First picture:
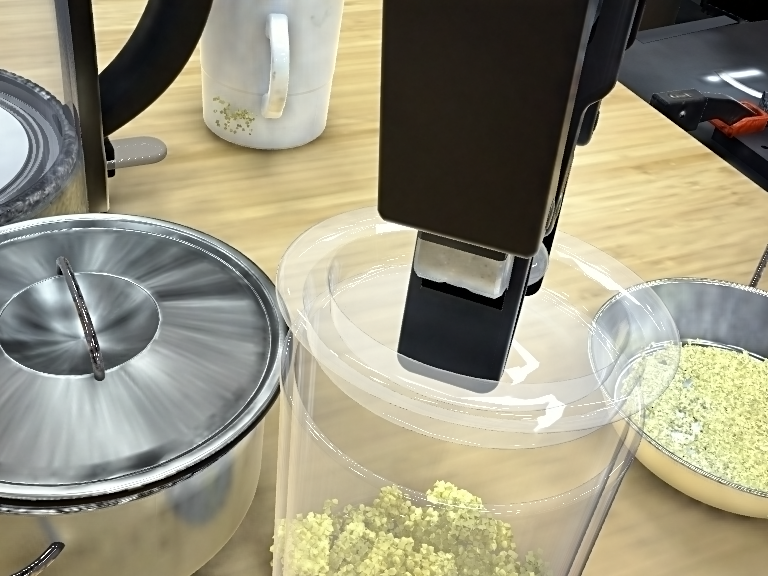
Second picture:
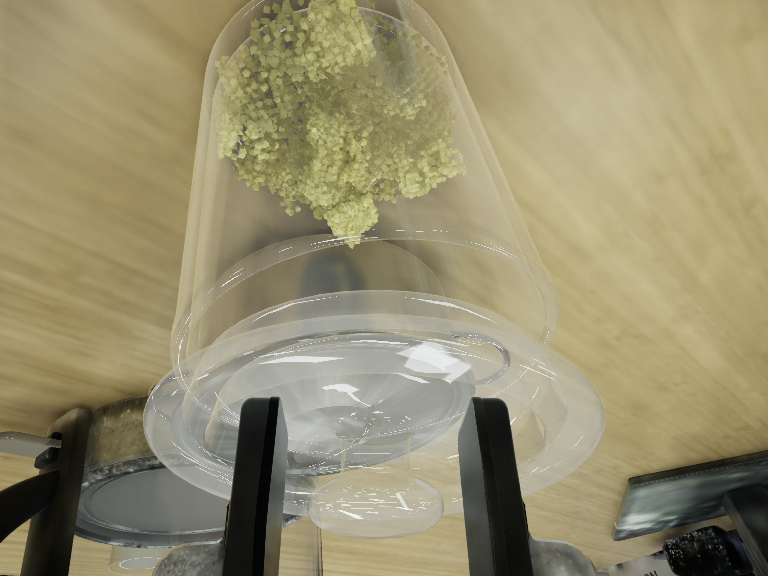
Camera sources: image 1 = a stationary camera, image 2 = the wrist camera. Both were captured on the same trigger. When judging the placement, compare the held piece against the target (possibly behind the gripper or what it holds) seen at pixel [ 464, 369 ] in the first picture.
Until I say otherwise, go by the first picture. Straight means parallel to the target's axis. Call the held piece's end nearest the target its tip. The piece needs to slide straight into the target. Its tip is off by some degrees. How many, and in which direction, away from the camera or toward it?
7 degrees, toward the camera.
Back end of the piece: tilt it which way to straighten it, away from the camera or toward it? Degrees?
Toward the camera, 7°
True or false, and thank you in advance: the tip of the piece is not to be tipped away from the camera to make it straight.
False
